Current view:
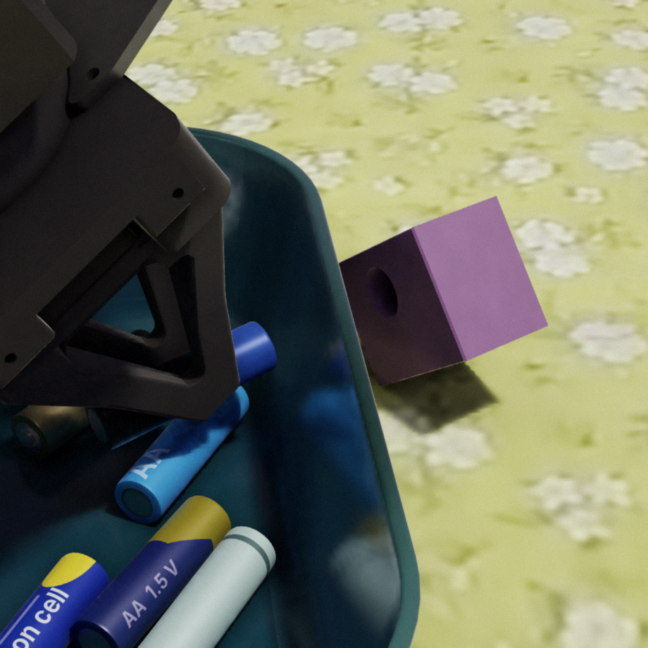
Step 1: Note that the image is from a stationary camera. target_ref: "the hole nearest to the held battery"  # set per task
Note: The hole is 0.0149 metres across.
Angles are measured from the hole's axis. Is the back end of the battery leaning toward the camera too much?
No

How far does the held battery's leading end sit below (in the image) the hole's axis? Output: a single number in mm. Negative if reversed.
1.1

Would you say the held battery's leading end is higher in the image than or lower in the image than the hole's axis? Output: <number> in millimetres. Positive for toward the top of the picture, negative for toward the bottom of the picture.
-1.1

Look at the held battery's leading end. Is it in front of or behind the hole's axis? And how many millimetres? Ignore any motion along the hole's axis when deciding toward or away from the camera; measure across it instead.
5.5 mm in front

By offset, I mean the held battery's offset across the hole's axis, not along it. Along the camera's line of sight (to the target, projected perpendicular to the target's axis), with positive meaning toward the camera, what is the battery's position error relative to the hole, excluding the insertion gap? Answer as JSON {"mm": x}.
{"mm": 5.5}
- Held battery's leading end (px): [268, 342]
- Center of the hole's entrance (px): [381, 293]
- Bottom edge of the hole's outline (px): [391, 318]
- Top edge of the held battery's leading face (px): [257, 320]
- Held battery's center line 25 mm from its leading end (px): [185, 382]
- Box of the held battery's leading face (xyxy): [255, 320, 281, 364]
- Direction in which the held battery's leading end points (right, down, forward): [0.83, -0.41, 0.39]
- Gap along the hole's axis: 40.0 mm
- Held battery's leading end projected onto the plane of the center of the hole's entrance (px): [392, 293]
